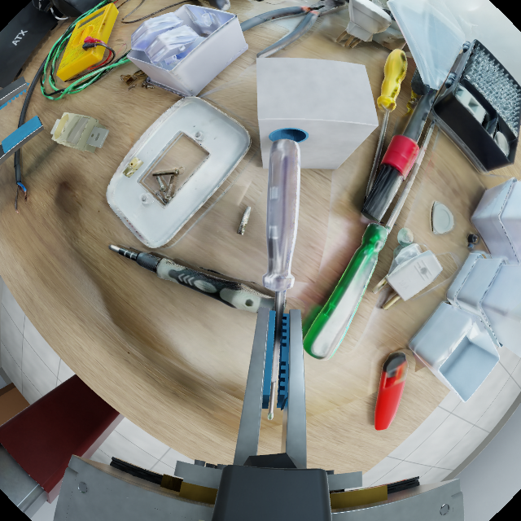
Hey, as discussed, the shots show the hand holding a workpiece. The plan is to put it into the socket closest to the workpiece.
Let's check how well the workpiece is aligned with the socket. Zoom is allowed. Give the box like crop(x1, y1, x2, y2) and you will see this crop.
crop(210, 100, 360, 250)
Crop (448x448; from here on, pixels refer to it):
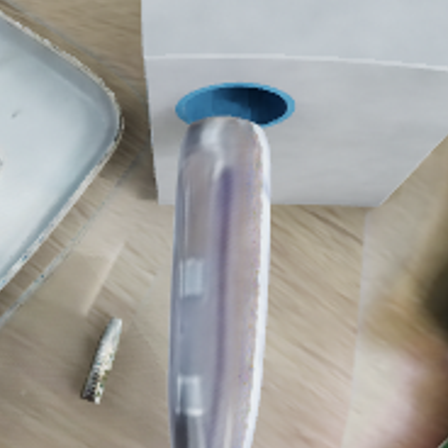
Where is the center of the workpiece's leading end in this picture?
(225, 126)
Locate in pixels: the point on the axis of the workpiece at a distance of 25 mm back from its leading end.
(220, 252)
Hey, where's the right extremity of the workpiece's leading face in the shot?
(264, 127)
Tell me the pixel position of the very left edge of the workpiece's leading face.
(185, 125)
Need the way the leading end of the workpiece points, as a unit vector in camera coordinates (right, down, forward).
[0.05, -0.99, -0.09]
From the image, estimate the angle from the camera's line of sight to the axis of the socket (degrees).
65
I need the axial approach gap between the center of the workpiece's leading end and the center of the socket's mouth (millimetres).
3.6
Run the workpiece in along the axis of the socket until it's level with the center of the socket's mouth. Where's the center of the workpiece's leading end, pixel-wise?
(224, 109)
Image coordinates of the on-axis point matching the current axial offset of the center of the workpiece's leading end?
(236, 125)
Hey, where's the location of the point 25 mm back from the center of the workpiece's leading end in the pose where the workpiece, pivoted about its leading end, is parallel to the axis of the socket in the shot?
(231, 252)
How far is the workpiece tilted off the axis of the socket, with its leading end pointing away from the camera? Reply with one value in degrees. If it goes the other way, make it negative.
0
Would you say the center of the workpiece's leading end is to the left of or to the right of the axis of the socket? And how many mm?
2.1 mm left
